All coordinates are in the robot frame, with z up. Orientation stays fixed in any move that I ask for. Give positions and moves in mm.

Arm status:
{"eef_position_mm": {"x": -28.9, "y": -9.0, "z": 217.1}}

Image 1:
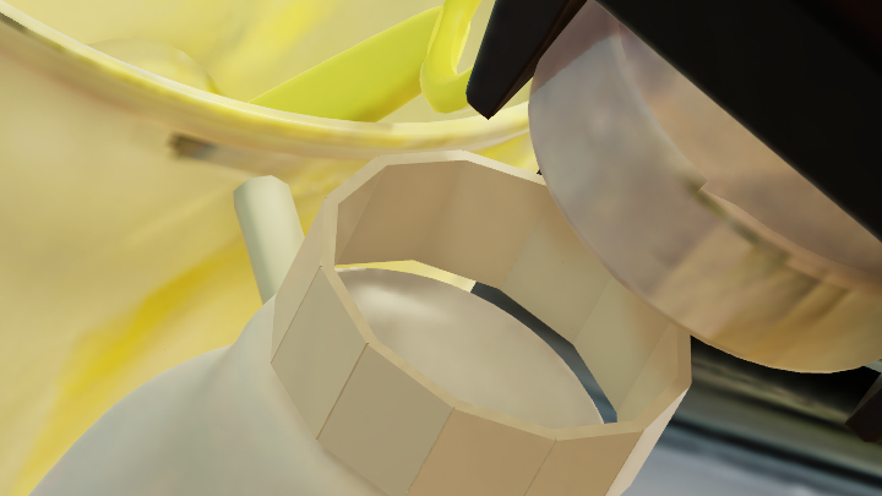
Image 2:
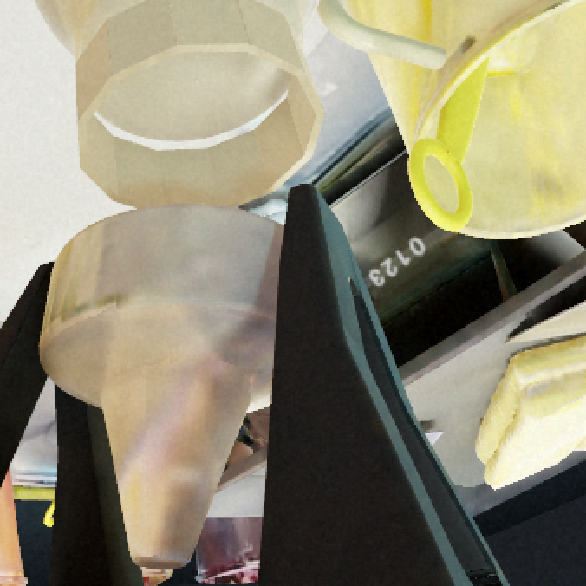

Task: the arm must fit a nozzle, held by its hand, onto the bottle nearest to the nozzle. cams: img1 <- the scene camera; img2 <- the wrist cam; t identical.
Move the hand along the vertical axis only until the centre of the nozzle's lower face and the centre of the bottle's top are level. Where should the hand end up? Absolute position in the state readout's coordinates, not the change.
{"x": -28.9, "y": -9.0, "z": 202.5}

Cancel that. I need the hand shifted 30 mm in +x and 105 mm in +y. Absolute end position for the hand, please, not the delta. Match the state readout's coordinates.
{"x": 1.1, "y": 96.0, "z": 217.1}
